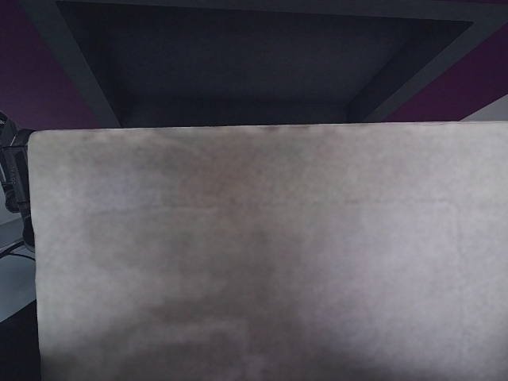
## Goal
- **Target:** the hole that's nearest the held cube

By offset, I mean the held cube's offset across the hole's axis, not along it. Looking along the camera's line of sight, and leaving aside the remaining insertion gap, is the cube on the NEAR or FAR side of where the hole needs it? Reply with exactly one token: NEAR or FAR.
NEAR

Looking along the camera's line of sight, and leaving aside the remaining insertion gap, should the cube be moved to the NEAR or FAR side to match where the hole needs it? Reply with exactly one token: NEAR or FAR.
FAR

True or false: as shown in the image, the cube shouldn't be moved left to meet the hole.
False

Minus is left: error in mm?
3.8 mm

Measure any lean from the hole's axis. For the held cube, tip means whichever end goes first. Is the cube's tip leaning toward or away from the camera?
It's leaning toward the camera.

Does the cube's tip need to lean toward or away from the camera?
It needs to lean away from the camera.

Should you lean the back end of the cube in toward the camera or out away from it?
toward
